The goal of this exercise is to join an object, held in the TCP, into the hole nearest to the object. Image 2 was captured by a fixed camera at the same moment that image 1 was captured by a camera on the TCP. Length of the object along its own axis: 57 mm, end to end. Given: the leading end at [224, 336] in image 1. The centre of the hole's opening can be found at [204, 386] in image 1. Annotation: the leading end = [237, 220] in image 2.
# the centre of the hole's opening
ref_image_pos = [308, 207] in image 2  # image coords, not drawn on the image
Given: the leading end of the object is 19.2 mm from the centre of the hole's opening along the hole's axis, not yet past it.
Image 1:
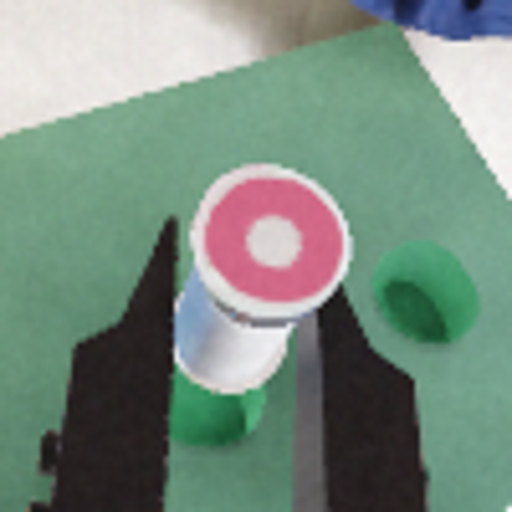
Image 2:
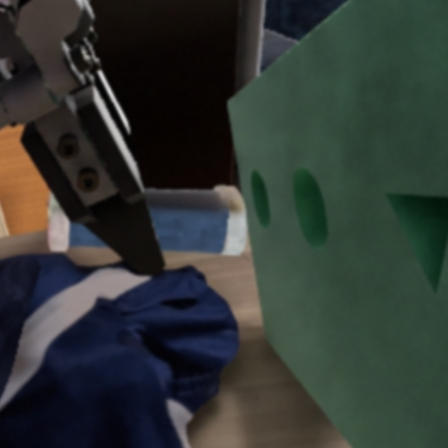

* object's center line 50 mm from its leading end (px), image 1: [276, 245]
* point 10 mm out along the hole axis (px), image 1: [212, 368]
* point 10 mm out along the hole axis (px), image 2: [271, 211]
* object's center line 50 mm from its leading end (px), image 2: [71, 218]
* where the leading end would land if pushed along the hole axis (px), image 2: [307, 213]
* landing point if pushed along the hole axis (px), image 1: [208, 375]

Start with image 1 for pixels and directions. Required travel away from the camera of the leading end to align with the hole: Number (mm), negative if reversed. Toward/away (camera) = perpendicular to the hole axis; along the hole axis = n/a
-2

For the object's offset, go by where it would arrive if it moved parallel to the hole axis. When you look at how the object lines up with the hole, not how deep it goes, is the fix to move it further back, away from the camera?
No

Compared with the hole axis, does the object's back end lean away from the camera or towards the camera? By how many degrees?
towards, 8°

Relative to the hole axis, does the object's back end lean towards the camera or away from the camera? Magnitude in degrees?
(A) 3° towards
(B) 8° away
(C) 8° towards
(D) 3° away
C
